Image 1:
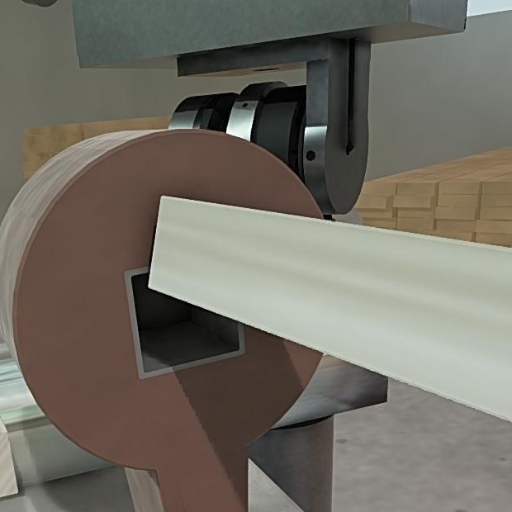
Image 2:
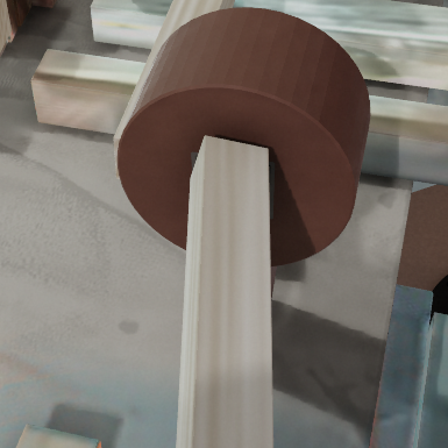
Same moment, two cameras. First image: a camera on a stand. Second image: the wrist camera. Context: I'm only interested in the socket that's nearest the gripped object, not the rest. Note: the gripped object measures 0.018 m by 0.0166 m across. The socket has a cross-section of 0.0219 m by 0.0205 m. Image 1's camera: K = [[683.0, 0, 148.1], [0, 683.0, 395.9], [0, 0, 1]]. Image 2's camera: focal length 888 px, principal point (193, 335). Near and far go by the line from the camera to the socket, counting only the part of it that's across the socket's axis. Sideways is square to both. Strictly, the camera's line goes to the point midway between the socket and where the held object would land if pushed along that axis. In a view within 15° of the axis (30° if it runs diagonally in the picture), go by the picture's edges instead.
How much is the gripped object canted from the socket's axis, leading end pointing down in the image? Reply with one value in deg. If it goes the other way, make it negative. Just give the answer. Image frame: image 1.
+5
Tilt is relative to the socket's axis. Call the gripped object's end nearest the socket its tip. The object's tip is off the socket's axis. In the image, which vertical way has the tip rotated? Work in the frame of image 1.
Down
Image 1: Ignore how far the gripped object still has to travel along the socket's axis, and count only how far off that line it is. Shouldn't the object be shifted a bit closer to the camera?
No
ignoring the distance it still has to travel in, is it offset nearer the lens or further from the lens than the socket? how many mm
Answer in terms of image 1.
nearer the lens, 8.2 mm
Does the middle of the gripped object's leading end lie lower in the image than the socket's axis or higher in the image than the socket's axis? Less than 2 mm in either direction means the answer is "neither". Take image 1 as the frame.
Higher
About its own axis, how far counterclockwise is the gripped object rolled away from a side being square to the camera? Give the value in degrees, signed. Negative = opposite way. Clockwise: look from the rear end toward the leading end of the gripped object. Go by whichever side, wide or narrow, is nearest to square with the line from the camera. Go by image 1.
+6
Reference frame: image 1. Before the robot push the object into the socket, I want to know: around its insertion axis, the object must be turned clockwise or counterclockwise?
Counterclockwise
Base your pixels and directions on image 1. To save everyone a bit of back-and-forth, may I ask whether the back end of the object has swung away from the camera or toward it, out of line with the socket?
Away
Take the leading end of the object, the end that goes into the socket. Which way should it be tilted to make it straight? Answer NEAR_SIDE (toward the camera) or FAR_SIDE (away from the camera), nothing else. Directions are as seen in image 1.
FAR_SIDE
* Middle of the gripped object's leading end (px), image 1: (194, 246)
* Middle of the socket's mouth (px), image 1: (187, 314)
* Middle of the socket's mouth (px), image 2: (233, 186)
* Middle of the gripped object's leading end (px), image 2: (228, 163)
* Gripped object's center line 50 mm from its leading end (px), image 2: (225, 308)
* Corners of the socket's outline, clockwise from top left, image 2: (195, 155), (270, 164), (269, 216), (198, 206)
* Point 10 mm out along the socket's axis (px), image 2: (225, 210)
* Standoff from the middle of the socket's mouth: 0.64 cm
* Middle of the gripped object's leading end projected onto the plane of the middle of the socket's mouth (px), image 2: (233, 147)
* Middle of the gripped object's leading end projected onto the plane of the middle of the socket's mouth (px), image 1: (181, 242)
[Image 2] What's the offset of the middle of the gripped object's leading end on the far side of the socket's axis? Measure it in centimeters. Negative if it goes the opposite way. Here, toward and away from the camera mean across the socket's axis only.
-1.45
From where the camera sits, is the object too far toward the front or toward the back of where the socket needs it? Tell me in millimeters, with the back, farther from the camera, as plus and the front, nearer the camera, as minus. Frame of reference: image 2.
-14.5 mm
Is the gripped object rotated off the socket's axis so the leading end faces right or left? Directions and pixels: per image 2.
Left
